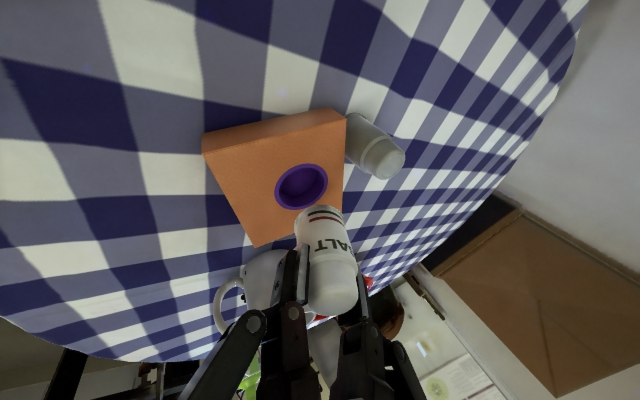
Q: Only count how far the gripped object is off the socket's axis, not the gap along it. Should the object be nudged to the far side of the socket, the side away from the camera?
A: No
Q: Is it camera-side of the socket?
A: No.
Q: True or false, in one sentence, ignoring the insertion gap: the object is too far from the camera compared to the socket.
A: True, it is too far from the camera.
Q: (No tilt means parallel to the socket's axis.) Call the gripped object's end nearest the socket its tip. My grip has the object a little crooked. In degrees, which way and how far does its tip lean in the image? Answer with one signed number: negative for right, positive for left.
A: -11.9°
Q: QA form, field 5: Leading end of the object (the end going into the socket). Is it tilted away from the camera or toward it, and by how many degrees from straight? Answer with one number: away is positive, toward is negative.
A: 18.3°
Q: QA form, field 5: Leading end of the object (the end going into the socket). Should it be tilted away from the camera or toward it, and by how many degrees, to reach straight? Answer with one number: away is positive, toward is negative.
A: -18.3°
